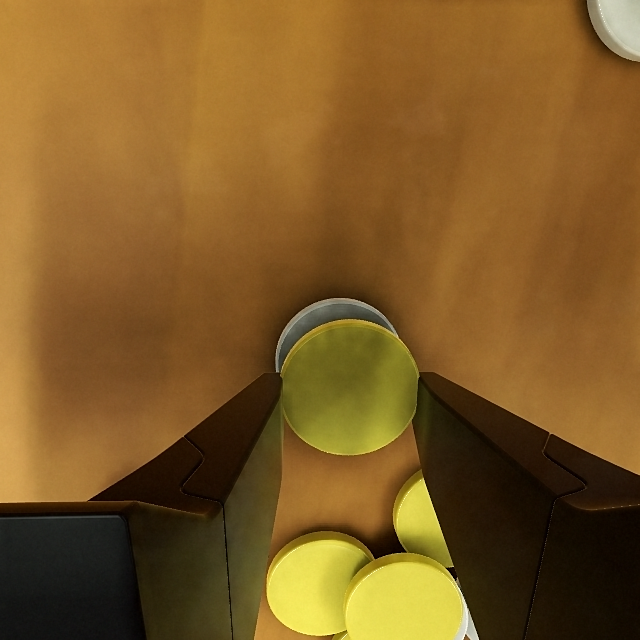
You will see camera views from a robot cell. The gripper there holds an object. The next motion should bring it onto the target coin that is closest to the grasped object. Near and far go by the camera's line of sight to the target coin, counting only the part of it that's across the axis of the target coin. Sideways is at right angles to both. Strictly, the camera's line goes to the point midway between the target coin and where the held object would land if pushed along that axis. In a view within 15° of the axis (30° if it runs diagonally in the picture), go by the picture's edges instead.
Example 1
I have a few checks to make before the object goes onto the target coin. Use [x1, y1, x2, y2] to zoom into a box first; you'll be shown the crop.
[200, 230, 460, 490]
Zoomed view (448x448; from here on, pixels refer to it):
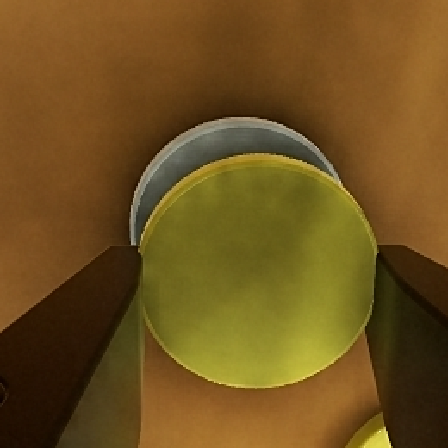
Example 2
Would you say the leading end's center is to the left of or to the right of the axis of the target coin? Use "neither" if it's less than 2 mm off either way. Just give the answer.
neither
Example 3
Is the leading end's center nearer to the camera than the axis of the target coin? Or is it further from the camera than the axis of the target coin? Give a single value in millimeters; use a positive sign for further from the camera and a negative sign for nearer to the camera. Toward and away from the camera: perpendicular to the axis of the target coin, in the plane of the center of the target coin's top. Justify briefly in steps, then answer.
Leading end at (256, 267), target coin at (241, 230)
Gap along the axis ≈ 8.6 mm
Pushed straight on, it lands at (246, 243)
Its miss has a component of 13.5 px further from the camera
Scale that way ≈ 7.34 px/mm
Offset = 13.5 / 7.34 = 1.8 mm
Final answer: 1.8
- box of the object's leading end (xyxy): [136, 152, 374, 374]
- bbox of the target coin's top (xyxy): [129, 122, 351, 333]
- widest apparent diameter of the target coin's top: 222 px
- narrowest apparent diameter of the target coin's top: 207 px
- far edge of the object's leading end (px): (294, 367)
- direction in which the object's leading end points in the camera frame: [-0.02, -0.26, 0.96]
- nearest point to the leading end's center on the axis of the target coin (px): (250, 254)
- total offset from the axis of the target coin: 1.8 mm
